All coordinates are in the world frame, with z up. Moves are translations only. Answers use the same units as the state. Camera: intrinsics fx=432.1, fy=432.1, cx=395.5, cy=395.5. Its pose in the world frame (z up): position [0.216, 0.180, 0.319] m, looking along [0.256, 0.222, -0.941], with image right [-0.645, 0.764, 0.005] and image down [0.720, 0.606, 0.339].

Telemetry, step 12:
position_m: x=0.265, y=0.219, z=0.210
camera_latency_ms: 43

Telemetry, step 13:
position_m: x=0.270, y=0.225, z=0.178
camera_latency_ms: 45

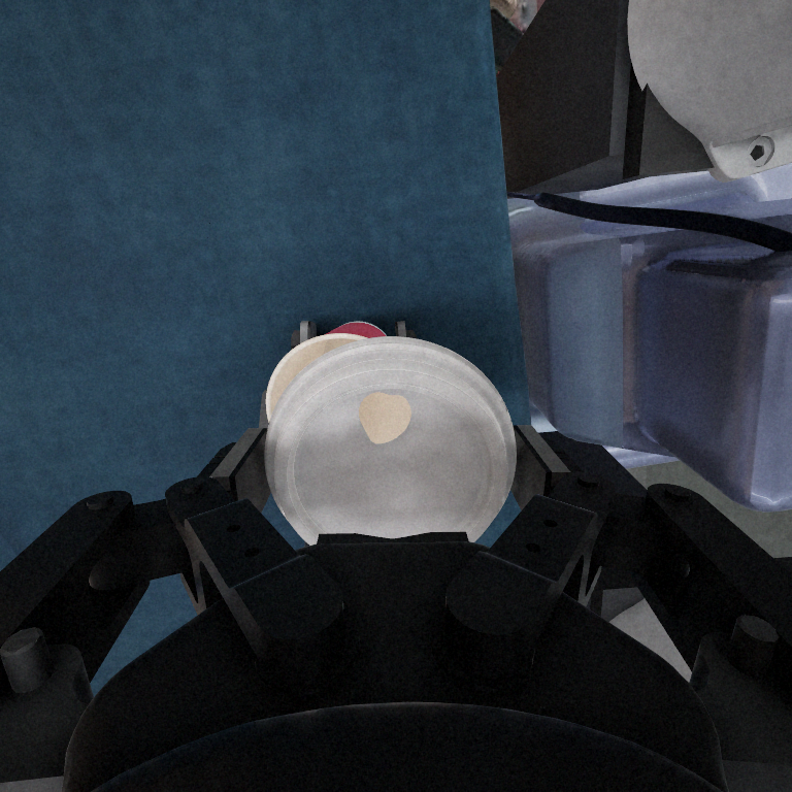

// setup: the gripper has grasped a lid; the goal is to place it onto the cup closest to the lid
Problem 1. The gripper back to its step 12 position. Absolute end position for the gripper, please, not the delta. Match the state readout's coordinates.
x=0.265, y=0.219, z=0.210

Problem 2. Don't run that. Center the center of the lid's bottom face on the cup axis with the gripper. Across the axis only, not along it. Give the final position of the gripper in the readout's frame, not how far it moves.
x=0.296, y=0.214, z=0.178
